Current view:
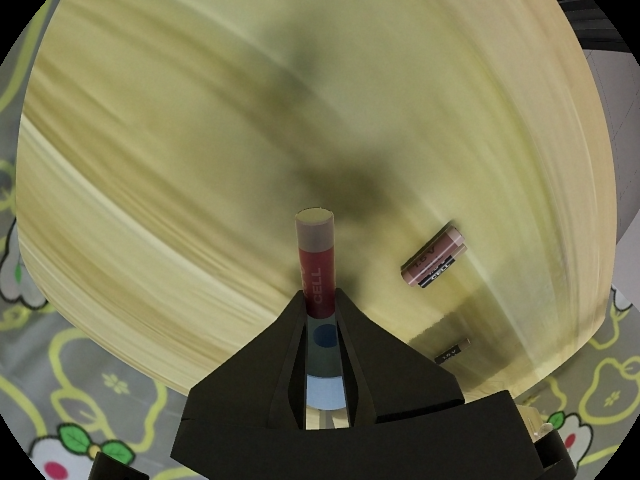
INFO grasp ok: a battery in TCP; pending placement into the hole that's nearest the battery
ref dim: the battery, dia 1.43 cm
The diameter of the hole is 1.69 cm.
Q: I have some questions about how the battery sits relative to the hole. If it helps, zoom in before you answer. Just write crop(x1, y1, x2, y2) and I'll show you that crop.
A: crop(240, 190, 420, 370)
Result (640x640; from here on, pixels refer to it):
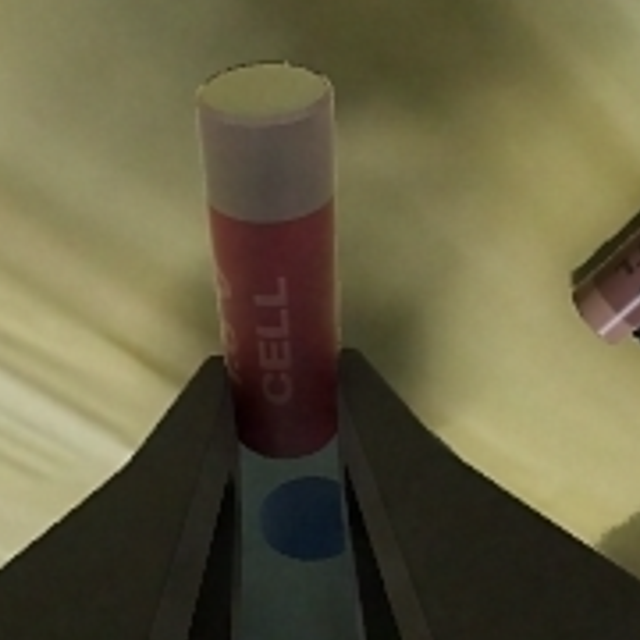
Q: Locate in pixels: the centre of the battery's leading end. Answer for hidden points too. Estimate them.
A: [287, 428]
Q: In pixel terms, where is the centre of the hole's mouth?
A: [311, 517]
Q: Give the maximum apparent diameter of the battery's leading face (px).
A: 103 px
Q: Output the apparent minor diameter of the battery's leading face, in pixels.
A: 74 px
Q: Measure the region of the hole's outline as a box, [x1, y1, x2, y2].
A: [258, 476, 366, 560]
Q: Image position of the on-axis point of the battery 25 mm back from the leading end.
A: [277, 283]
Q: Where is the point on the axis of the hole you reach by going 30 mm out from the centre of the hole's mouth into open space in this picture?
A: [306, 381]
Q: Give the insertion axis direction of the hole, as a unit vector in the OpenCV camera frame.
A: [0.04, 0.86, 0.51]
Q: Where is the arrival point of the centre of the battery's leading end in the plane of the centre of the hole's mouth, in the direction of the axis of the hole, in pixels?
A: [293, 532]
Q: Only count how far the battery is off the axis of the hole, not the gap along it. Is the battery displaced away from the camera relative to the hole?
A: No
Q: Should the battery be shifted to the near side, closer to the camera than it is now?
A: No
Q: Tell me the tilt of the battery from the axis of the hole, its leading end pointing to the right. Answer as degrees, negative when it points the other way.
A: 0
